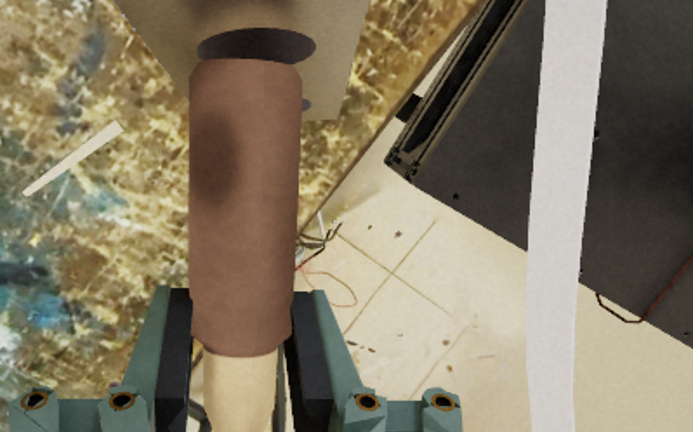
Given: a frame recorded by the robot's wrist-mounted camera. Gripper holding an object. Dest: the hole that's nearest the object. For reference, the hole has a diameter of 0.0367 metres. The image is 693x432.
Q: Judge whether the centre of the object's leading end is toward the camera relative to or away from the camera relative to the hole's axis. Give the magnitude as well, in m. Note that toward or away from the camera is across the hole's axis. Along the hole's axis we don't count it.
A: toward, 0.0002 m

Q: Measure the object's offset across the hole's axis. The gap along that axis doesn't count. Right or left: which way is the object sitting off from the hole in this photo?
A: left

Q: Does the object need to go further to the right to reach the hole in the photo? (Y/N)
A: Y

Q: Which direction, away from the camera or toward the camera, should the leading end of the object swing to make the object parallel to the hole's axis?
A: away

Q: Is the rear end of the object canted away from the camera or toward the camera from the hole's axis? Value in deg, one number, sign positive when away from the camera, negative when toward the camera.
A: 9

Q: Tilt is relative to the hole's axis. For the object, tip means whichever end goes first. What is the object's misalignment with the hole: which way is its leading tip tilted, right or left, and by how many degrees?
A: Right, 5 degrees
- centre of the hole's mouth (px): (256,51)
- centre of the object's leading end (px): (246,66)
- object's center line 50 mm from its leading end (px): (243,228)
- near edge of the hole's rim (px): (255,27)
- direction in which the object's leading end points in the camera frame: [0.03, -0.99, -0.17]
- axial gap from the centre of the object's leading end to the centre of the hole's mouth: 0.0048 m
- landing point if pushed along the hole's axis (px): (245,51)
